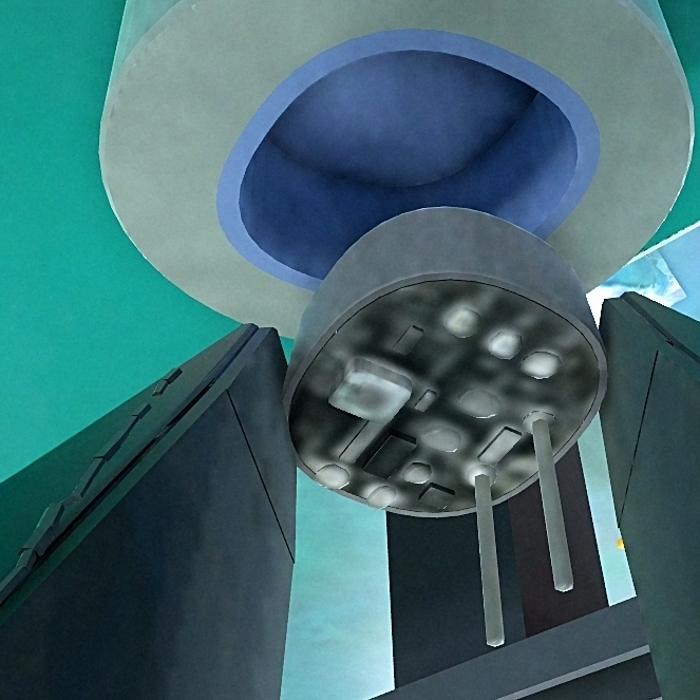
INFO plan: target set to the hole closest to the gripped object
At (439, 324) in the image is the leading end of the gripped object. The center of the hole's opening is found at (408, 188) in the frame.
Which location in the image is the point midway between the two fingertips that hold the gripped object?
(434, 292)

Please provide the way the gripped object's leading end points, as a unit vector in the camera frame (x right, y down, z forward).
[-0.08, -0.57, 0.82]

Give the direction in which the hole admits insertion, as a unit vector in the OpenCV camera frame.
[-0.12, -0.75, 0.65]

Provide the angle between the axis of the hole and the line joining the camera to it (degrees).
47

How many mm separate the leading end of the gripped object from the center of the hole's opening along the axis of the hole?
6.1 mm

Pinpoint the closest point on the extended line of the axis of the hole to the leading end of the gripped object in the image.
(413, 242)

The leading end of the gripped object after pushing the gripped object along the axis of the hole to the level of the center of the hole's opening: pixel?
(434, 271)

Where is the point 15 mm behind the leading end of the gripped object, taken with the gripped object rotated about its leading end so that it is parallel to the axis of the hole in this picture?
(454, 476)

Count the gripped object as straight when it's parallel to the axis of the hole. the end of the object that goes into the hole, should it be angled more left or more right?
left

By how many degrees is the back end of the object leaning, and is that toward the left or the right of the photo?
2°, toward the left.

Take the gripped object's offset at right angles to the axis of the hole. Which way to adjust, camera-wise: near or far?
Near.

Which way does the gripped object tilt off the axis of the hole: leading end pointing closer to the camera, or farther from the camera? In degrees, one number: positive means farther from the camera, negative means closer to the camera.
14

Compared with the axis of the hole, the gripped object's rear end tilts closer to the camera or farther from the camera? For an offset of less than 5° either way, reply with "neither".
Closer
